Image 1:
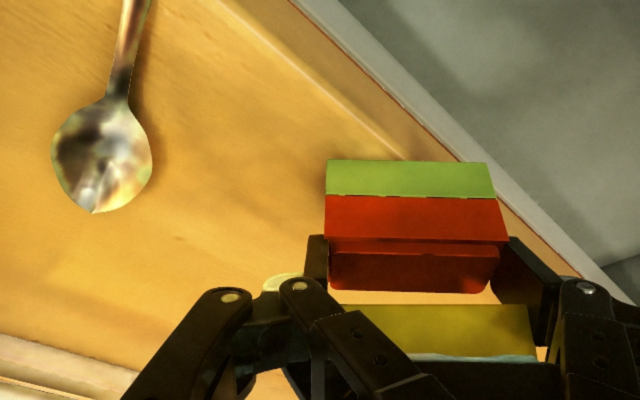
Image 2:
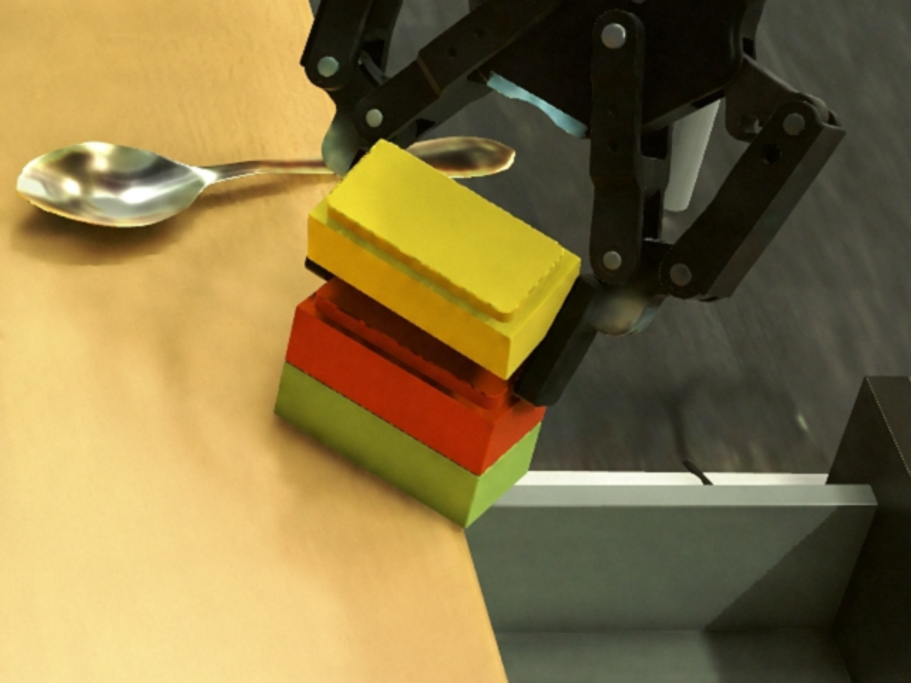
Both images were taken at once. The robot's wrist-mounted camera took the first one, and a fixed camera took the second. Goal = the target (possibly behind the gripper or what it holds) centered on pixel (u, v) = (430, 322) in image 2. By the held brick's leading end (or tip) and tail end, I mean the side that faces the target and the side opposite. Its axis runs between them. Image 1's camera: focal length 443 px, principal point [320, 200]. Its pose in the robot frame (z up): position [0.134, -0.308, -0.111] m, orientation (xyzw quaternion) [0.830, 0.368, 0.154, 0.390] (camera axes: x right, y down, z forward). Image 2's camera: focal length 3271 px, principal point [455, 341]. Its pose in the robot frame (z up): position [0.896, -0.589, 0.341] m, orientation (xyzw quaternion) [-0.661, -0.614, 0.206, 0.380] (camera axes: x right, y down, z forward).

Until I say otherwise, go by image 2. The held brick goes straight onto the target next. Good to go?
Not yet. Swing the held brick's tail end 6° right and 17° away from the camera, pivoting on its leading end. Then push it straight on.

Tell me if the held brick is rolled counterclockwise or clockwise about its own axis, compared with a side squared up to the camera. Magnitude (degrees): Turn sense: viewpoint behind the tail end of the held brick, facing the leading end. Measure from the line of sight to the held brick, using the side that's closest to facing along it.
clockwise, 33°

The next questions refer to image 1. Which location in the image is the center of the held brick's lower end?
[415, 311]

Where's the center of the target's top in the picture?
[411, 274]

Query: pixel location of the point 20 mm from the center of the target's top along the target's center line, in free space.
[417, 326]

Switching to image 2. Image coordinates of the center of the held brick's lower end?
[441, 279]

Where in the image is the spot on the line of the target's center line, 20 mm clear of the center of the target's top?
[444, 264]

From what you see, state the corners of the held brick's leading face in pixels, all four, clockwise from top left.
[379, 181], [576, 301], [505, 382], [306, 258]

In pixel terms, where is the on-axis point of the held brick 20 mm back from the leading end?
[444, 234]

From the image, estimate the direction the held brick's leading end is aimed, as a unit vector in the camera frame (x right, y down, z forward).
[-0.05, 0.57, 0.82]

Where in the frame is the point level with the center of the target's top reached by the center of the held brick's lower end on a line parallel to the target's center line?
[430, 322]

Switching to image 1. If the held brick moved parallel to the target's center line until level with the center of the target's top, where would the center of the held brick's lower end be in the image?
[410, 274]

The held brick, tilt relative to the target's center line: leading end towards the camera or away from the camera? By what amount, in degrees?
towards, 18°

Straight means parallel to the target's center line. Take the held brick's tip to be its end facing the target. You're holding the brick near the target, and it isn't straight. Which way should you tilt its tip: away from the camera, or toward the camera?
away
